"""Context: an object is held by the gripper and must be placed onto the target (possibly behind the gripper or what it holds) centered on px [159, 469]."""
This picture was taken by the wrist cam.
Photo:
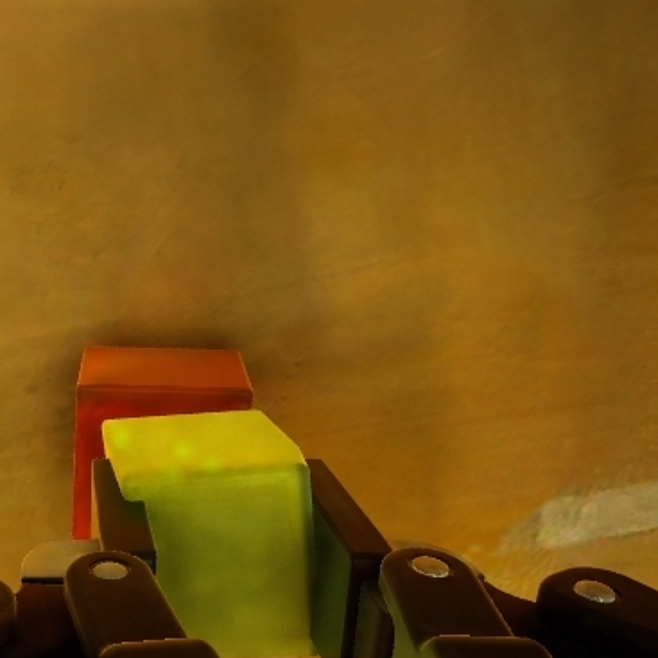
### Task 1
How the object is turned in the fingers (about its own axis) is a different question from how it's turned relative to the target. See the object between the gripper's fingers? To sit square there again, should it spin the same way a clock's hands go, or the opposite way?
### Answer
It should spin the same way as a clock's hands, by 9.0°.
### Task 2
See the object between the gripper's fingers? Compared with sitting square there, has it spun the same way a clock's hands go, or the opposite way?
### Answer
It has spun the opposite way to a clock's hands, by 9.0°.
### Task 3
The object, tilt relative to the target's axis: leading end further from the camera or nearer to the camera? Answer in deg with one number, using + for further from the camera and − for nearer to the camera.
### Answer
+1.0
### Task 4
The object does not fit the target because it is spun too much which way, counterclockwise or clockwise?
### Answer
counterclockwise
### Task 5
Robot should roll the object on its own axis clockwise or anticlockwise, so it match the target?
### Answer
clockwise
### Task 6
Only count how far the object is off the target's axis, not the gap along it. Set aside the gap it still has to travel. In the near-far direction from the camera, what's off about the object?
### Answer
It's too near the camera.
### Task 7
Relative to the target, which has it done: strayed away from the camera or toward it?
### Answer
toward
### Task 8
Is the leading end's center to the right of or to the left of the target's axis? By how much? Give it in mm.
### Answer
5.3 mm right
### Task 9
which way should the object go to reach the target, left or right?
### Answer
left
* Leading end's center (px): (189, 494)
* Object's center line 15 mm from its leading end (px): (196, 531)
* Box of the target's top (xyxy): [70, 384, 255, 549]
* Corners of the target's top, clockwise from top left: (73, 384), (255, 389), (241, 549), (70, 542)
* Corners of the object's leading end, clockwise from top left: (100, 419), (262, 401), (275, 567), (123, 581)
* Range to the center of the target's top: 20.0 cm
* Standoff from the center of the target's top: 23.0 mm
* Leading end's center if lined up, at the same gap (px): (164, 519)
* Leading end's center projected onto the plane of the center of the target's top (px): (181, 446)
